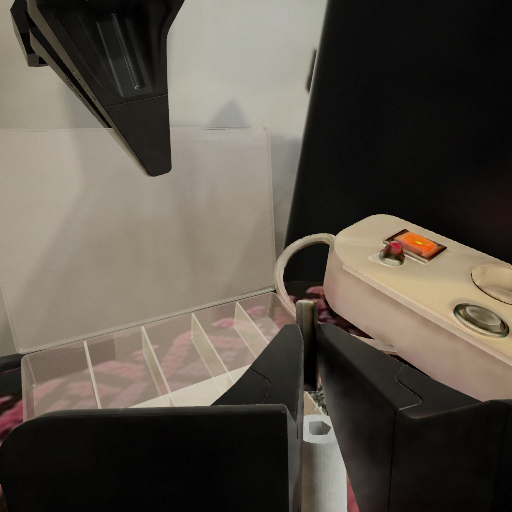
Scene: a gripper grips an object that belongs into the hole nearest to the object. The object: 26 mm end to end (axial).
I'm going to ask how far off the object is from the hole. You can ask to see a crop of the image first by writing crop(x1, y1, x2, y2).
crop(180, 240, 400, 460)
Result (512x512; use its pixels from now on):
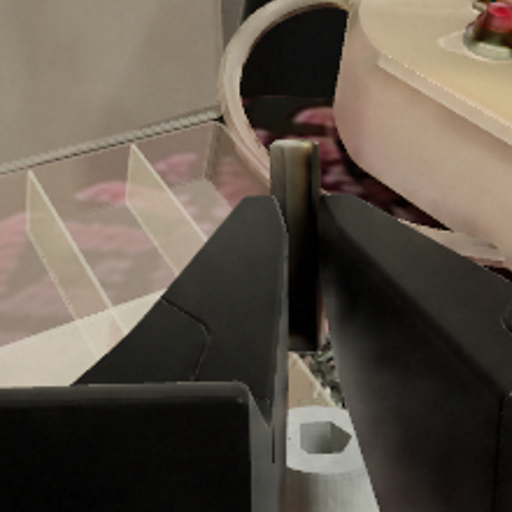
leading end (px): [301, 346]
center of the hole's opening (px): [320, 437]
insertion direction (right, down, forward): [0.04, 1.00, 0.09]
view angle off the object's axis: 70°
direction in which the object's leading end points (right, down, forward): [0.04, 1.00, 0.00]
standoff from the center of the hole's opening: 11.2 mm
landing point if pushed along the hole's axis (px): [304, 429]
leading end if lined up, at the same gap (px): [317, 352]
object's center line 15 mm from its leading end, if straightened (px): [297, 231]
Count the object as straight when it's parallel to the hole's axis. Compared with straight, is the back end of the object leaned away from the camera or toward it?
Away from the camera
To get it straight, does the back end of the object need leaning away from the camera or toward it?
Toward the camera
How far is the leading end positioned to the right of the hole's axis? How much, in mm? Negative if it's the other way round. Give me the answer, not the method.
-2.0
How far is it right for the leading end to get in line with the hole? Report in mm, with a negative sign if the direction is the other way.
2.0
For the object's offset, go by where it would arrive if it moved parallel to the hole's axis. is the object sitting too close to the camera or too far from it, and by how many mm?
too far from the camera, 1.6 mm
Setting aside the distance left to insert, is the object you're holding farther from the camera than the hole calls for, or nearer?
Farther
